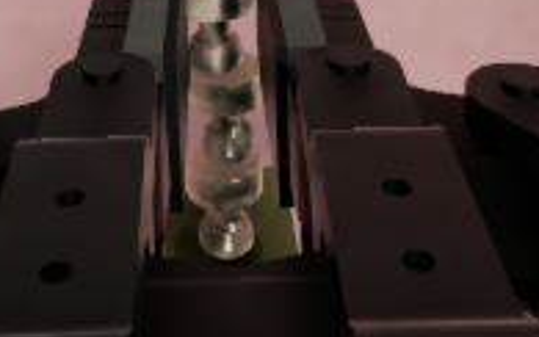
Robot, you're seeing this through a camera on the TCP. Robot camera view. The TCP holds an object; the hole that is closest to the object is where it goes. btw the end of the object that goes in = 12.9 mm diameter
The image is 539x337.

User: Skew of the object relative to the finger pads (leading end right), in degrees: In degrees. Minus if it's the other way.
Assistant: 0
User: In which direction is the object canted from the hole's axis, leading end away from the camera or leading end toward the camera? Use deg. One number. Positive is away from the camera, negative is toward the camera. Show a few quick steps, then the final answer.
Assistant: Leading end at (227, 245)
30 mm back along its center line: (220, 84)
If it were straight, that would be at (222, 106)
The difference has a component of 26.0 px away from the camera
At about 4.25 px/mm, that's 26.0 / 4.25 = 6.1 mm
Its rear end leans asin(6.1 / 30) = 12° that way, so its leading end points toward the camera
Final answer: -12
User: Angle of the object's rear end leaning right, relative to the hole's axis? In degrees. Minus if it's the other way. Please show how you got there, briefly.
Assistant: Leading end at (227, 245)
30 mm back along its center line: (220, 84)
If it were straight, that would be at (222, 106)
The difference has a component of 1.0 px left
At about 6.19 px/mm, that's 1.0 / 6.19 = 0.2 mm
Its rear end leans asin(0.2 / 30) = 0° that way
Final answer: 0
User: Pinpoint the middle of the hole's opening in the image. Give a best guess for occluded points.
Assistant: (216, 252)
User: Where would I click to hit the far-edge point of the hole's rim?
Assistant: (215, 215)
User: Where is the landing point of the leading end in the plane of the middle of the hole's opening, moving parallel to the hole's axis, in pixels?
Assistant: (227, 252)
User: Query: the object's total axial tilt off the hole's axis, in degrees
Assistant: 12 deg
